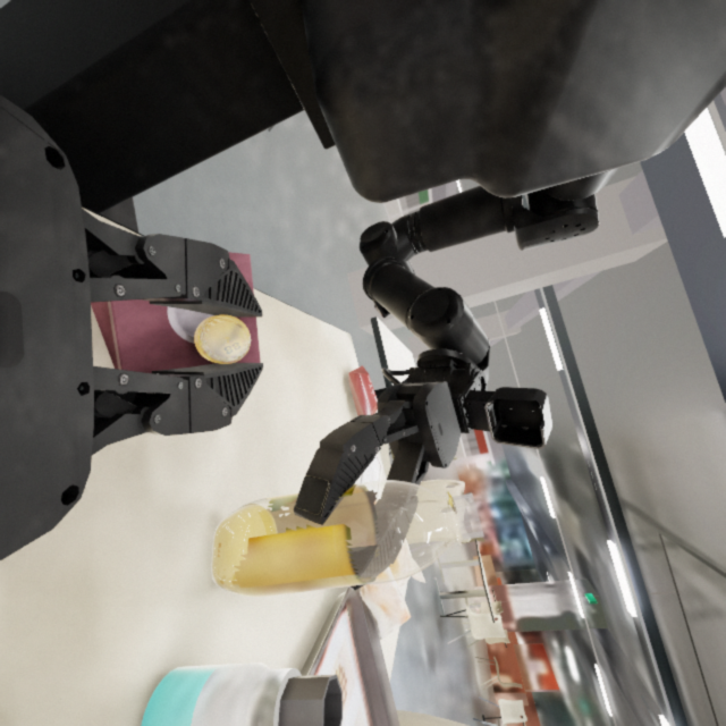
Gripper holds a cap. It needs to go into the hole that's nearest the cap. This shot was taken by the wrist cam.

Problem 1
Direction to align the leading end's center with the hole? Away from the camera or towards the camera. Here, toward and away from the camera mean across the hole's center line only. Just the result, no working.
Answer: towards
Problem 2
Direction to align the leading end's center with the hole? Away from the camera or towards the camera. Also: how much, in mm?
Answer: 5 mm towards
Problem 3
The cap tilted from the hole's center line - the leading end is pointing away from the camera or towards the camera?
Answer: away
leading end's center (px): (220, 339)
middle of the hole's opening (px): (203, 314)
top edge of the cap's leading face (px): (217, 315)
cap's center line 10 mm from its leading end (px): (224, 339)
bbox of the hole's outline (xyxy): [174, 288, 228, 338]
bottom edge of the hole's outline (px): (206, 338)
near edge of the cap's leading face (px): (194, 341)
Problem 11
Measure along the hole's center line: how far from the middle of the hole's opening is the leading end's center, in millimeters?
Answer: Can't tell exactly when looking along the axis: about 0 to 23 mm. A look from the side would settle it.
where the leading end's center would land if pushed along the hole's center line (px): (214, 339)
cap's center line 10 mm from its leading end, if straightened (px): (225, 339)
